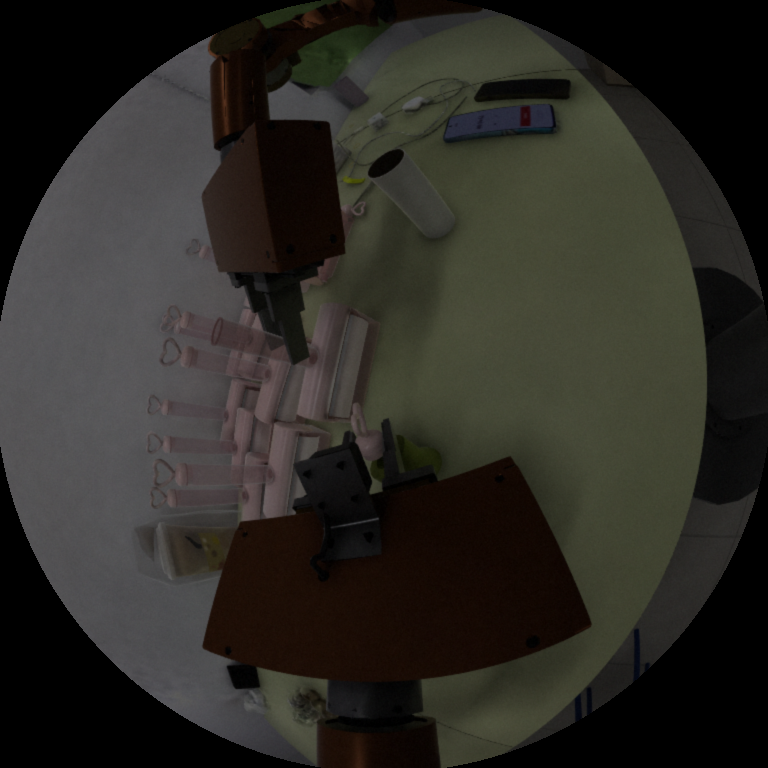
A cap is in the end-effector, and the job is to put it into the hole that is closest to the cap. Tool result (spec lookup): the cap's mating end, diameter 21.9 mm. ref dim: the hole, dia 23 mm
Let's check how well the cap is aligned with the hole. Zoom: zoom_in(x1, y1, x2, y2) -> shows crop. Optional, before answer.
zoom_in(310, 370, 430, 490)
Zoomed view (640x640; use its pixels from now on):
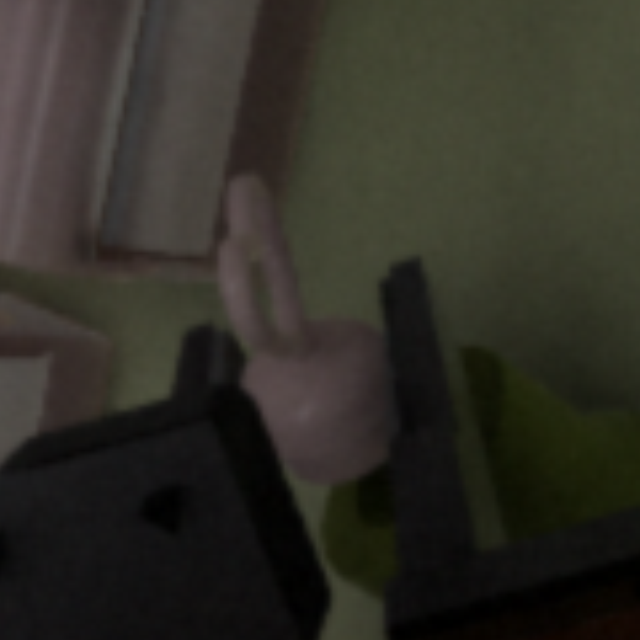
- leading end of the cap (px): x=346, y=436
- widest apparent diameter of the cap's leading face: 133 px
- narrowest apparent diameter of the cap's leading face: 81 px
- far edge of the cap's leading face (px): x=316, y=408
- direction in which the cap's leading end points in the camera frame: [0.35, 0.83, 0.43]
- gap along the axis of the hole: 11.3 mm
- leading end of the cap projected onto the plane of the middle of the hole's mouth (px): x=405, y=476

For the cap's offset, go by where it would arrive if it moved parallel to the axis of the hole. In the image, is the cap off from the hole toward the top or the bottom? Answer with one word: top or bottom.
bottom

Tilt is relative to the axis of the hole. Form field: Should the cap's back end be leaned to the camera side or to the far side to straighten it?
The back end should be leaned 17° to the far side.
